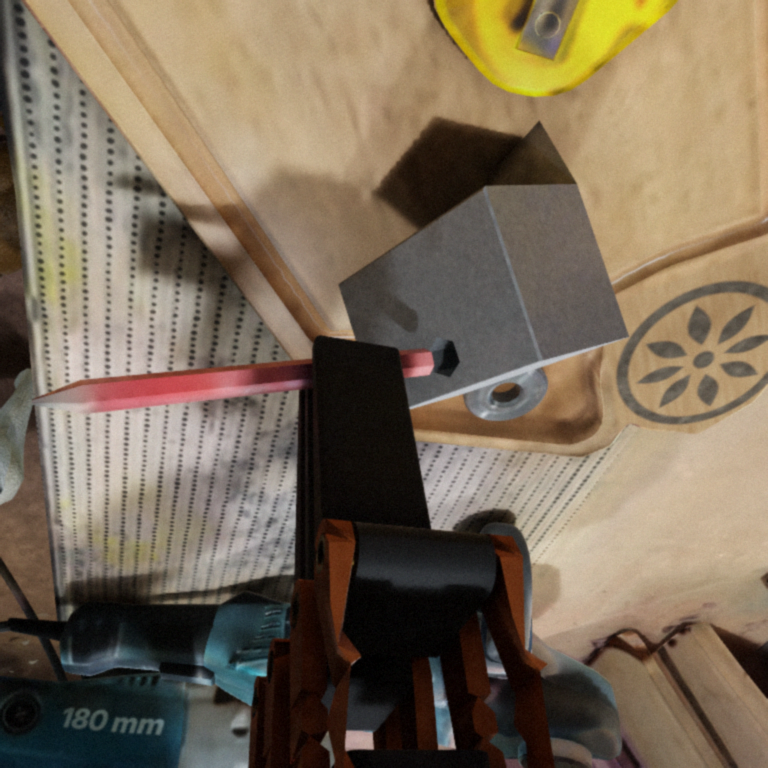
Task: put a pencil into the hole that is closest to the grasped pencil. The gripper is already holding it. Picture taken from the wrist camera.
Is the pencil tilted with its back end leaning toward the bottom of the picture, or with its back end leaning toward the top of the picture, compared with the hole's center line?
Up

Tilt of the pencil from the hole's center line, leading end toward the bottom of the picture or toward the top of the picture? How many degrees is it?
Down, 6°

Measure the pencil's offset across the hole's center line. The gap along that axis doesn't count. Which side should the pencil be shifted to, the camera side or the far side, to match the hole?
The far side, 4.6 mm.

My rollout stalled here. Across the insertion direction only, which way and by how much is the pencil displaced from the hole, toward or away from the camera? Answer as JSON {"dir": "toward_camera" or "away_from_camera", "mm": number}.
{"dir": "toward_camera", "mm": 4.6}

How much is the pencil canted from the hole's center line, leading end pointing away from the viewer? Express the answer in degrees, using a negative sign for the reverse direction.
-10

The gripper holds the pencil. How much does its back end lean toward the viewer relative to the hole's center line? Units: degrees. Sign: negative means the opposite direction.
-10
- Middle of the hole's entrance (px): (443, 357)
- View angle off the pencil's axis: 58°
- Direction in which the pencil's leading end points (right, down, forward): [0.88, -0.10, 0.47]
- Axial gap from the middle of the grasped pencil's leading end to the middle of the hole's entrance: 10.9 mm
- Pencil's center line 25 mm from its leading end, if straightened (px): (355, 378)
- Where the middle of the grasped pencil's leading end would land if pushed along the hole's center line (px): (454, 355)
